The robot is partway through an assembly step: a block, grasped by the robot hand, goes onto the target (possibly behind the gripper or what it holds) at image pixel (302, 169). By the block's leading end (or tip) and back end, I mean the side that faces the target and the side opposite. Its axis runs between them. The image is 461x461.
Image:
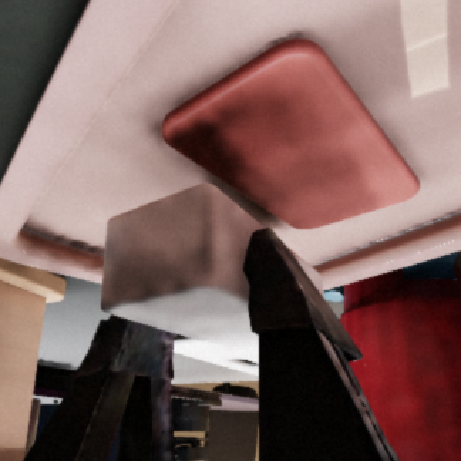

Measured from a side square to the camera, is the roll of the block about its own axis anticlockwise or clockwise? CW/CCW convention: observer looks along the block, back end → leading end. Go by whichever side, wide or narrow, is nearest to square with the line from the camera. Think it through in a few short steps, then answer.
Across its leading end, its midline runs from [187, 257] to [276, 233]
Square to the camera, that would run from [178, 249] to [281, 243]
So it's rolled about 29° anticlockwise
Final answer: anticlockwise
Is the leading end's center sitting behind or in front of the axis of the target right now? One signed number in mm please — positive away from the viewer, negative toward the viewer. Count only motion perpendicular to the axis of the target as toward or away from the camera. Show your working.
Leading end at [229, 246], target at [302, 169]
Gap along the axis ≈ 17.1 mm
Pushed straight on, it lands at [227, 195]
Its miss has a component of 18.9 px away from the viewer
Scale that way ≈ 1.79 px/mm
Offset = 18.9 / 1.79 = 10.6 mm
Final answer: 10.6
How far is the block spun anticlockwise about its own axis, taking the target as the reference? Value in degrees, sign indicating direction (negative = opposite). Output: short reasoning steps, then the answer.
Across its leading end, its midline runs from [187, 257] to [276, 233]
Matched to the target, that would run from [190, 259] to [273, 231]
So it's rolled about 7° clockwise
Final answer: -7
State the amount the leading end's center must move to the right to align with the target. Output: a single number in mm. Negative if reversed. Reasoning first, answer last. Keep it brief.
Leading end at [229, 246], target at [302, 169]
Gap along the axis ≈ 17.1 mm
Pushed straight on, it lands at [227, 195]
Its miss has a component of 76.0 px to the left
Scale that way ≈ 3.49 px/mm
Offset = 76.0 / 3.49 = 21.8 mm
Final answer: 21.8
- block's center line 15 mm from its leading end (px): [231, 295]
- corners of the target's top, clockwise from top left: [147, 135], [308, 37], [428, 196], [300, 235]
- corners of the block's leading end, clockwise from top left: [106, 214], [207, 174], [320, 270], [241, 287]
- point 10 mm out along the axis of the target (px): [305, 201]
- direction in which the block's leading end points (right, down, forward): [0.00, -0.93, 0.37]
